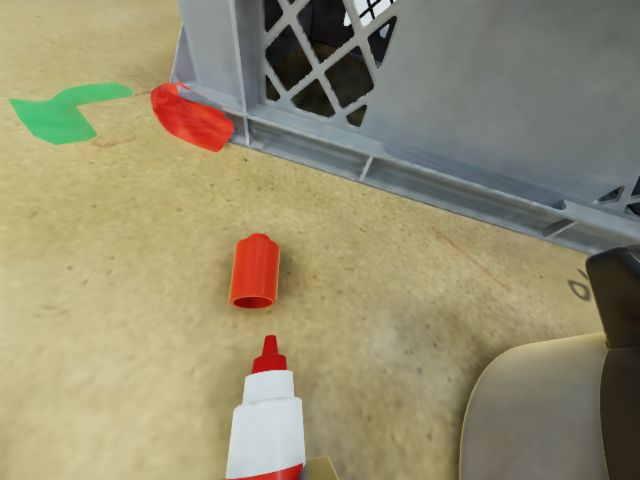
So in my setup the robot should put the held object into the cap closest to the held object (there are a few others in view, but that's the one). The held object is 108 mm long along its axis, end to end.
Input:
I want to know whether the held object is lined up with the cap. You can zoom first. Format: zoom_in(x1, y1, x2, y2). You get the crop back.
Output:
zoom_in(80, 170, 390, 480)
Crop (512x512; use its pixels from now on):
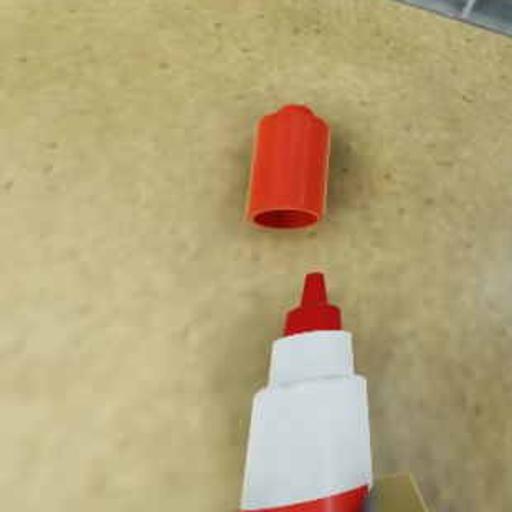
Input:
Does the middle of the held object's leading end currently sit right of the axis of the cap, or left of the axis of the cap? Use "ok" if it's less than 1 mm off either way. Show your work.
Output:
Leading end at [314, 275], cap at [286, 219]
Gap along the axis ≈ 12.8 mm
Pushed straight in, it lands at [317, 206]
Its miss has a component of 30.9 px right
Scale that way ≈ 4.91 px/mm
Offset = 30.9 / 4.91 = 6.3 mm
So: right
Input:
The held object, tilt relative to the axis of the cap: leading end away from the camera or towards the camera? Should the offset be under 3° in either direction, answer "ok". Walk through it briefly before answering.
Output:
Leading end at [314, 275]
20 mm back along its center line: [311, 421]
If it were straight, that would be at [308, 420]
The difference has a component of 3.4 px towards the camera
At about 1.15 px/mm, that's 3.4 / 1.15 = 3.0 mm
Its rear end leans asin(3.0 / 20) = 9° that way, so its leading end points away from the camera
So: away
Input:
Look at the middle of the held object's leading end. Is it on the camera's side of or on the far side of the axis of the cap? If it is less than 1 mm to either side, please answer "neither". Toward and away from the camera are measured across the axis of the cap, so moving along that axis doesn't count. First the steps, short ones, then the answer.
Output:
Leading end at [314, 275], cap at [286, 219]
Gap along the axis ≈ 12.8 mm
Pushed straight in, it lands at [317, 206]
Its miss has a component of 12.5 px towards the camera
Scale that way ≈ 1.53 px/mm
Offset = 12.5 / 1.53 = 8.2 mm
So: camera's side
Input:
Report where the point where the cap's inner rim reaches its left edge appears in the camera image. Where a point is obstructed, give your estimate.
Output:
[253, 219]
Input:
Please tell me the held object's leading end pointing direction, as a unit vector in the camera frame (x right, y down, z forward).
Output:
[-0.13, -0.74, 0.66]
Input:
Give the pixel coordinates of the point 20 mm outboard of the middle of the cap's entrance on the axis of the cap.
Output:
[275, 326]
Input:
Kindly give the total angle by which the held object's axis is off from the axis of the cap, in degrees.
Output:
9
